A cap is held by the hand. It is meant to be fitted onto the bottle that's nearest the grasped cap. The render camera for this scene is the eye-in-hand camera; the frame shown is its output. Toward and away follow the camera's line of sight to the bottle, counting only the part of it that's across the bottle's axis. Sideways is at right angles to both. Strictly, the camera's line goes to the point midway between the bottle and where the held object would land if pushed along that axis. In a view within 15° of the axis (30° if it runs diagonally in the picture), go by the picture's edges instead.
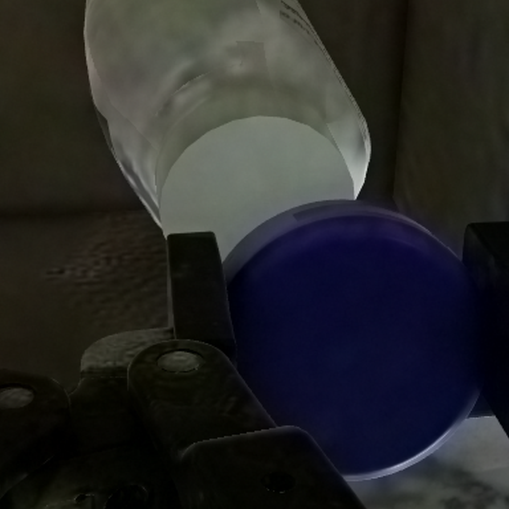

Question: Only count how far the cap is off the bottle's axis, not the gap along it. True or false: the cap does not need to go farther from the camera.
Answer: True

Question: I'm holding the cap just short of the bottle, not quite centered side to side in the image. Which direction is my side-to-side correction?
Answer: Leftward.

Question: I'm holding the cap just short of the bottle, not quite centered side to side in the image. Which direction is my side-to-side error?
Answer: Rightward.

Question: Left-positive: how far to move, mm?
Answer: 6 mm

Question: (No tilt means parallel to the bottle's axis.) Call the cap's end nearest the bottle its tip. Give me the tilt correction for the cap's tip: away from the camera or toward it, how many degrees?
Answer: Toward the camera, 13°

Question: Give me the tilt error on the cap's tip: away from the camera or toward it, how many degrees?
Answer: Away from the camera, 13°

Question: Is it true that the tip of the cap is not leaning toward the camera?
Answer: Yes
